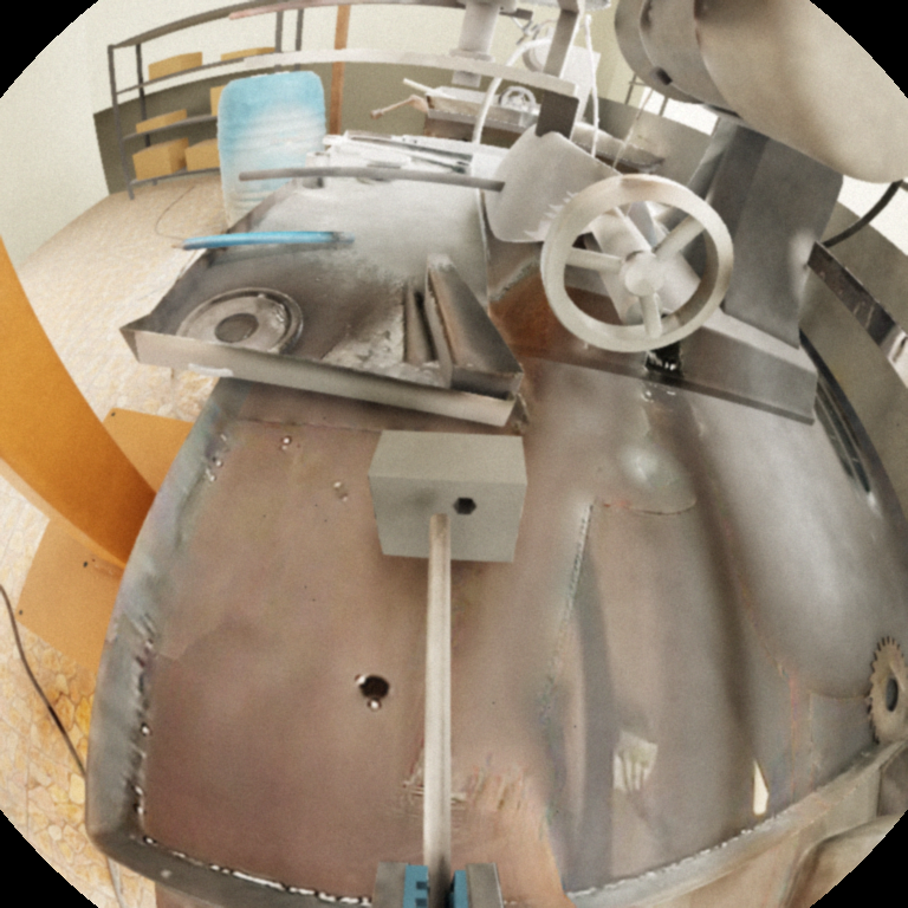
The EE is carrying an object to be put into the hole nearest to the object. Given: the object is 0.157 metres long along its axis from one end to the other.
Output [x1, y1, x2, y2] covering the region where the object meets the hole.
[340, 440, 530, 630]
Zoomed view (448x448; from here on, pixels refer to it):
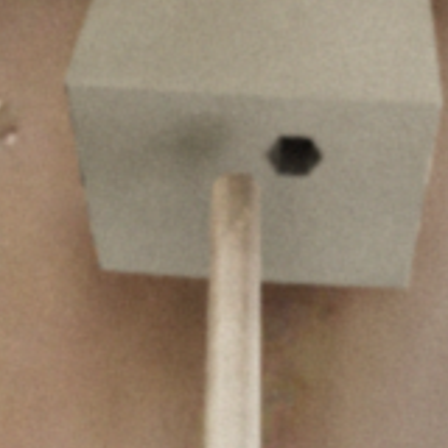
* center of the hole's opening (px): (294, 156)
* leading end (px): (236, 184)
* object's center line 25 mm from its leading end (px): (233, 388)
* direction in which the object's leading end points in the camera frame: [0.00, -0.75, 0.66]
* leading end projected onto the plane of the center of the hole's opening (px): (242, 133)
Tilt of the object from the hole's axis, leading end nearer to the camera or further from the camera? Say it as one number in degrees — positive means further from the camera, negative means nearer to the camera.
-11
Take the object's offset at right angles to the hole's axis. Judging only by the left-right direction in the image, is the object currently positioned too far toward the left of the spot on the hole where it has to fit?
Yes
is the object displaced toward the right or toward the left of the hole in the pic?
toward the left
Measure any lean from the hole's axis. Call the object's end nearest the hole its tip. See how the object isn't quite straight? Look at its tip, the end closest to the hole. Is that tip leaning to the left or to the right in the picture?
Left
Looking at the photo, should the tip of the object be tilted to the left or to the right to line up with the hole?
To the right.
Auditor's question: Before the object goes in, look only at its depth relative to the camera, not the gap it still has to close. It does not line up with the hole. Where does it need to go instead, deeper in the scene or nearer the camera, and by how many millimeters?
Deeper in the scene, 3.2 mm
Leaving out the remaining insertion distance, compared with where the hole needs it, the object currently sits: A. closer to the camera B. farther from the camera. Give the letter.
A
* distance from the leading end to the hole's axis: 7.3 mm
